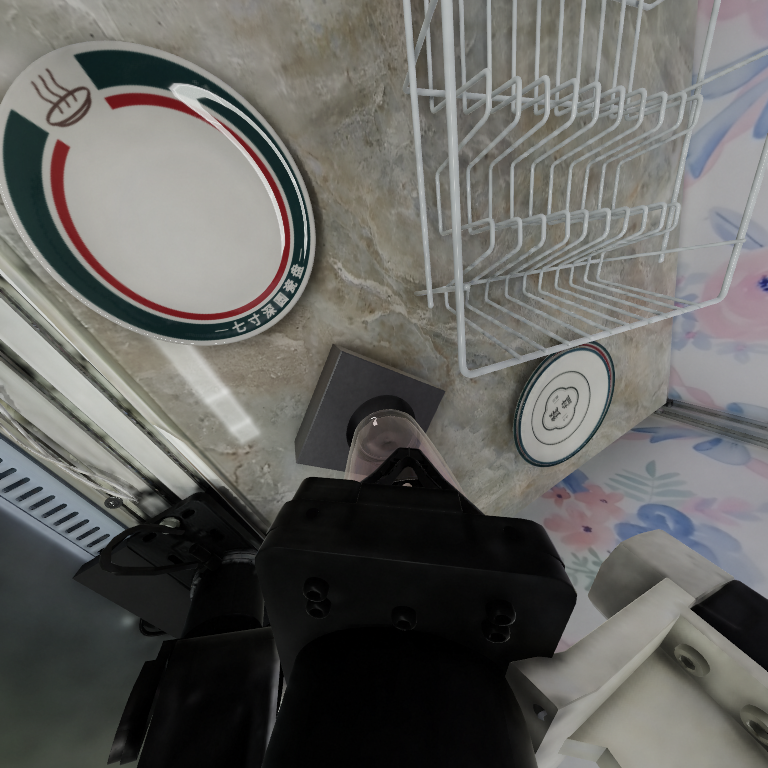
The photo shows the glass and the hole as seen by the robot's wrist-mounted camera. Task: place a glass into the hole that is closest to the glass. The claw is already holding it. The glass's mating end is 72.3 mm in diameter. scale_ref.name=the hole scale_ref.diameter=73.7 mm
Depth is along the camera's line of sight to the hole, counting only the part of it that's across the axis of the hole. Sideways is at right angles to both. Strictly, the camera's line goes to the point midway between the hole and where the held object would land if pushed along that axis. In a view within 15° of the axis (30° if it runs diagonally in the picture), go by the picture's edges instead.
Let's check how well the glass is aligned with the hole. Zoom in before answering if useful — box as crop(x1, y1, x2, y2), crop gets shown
crop(300, 330, 470, 500)
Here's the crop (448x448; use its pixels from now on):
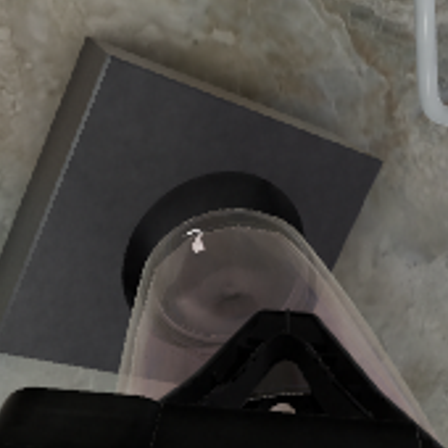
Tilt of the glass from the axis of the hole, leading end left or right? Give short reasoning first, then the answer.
Leading end at (228, 281)
50 mm back along its center line: (251, 389)
If it were straight, that would be at (290, 362)
The difference has a component of 47.4 px left
At about 3.53 px/mm, that's 47.4 / 3.53 = 13.4 mm
Its tail end leans asin(13.4 / 50) = 16° that way, so its leading end points right
Answer: right
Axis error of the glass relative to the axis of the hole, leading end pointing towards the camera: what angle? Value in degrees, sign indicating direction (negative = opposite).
0
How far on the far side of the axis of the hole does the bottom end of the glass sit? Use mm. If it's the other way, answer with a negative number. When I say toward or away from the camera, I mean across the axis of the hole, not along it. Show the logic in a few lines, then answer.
Leading end at (228, 281), hole at (217, 263)
Gap along the axis ≈ 19.8 mm
Pushed straight in, it lands at (210, 256)
Its miss has a component of 9.6 px closer to the camera
Scale that way ≈ 2.23 px/mm
Offset = 9.6 / 2.23 = 4.3 mm
Answer: -4.3
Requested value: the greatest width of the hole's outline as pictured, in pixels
195 px
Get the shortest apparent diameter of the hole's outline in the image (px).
163 px
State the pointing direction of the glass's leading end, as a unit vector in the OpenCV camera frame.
[-0.12, -0.44, 0.89]
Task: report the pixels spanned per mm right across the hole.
2.6
